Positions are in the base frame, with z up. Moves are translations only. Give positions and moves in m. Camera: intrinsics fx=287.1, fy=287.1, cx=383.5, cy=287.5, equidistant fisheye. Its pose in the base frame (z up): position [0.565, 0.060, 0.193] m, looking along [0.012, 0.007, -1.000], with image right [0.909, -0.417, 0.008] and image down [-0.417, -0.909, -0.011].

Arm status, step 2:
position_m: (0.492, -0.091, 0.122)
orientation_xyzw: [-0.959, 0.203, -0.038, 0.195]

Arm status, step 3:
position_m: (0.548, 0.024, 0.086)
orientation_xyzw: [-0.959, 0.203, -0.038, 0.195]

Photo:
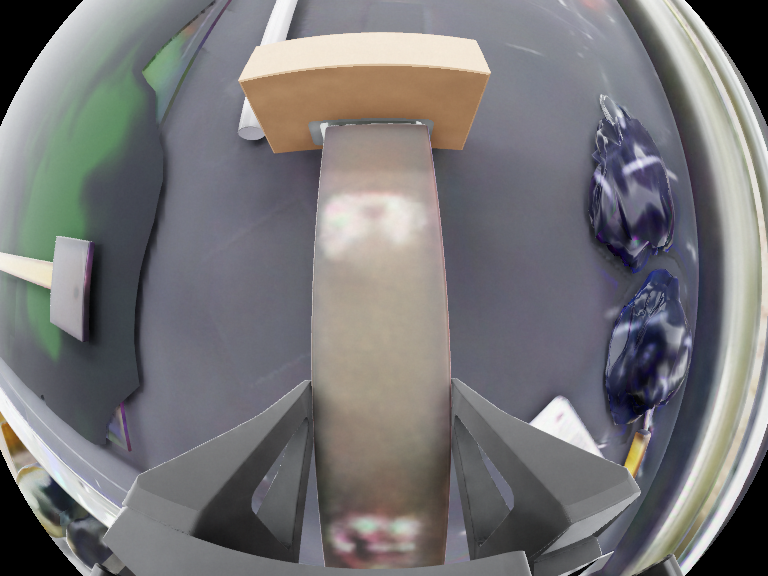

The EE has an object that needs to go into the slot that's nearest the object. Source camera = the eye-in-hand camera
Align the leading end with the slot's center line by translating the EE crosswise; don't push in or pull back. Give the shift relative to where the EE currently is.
(-0.003, 0.001, -0.002)

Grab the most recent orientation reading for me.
[-0.959, 0.203, -0.038, 0.195]

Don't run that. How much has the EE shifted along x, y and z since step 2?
(0.056, 0.115, -0.036)
